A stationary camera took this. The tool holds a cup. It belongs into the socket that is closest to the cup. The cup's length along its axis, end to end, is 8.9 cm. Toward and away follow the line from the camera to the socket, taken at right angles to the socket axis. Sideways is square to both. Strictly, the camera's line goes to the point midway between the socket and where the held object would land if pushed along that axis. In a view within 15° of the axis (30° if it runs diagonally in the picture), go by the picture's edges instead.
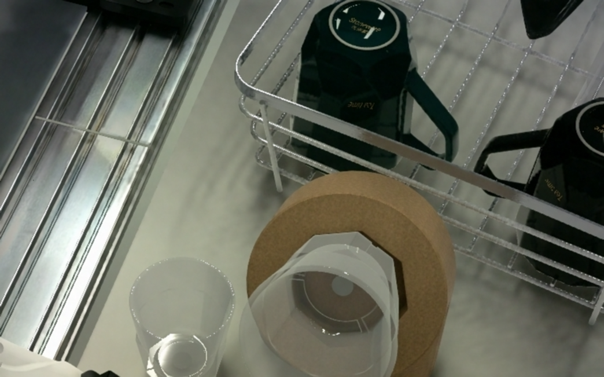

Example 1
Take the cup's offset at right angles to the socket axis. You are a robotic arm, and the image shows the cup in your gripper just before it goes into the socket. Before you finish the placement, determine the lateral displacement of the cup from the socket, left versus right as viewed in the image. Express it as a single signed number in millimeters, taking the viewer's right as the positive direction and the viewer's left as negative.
-2.8 mm
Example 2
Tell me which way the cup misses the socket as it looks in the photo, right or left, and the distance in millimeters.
Left, 2.8 millimeters
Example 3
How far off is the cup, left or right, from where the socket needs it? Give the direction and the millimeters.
2.8 mm left
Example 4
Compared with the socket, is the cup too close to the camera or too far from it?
Too close
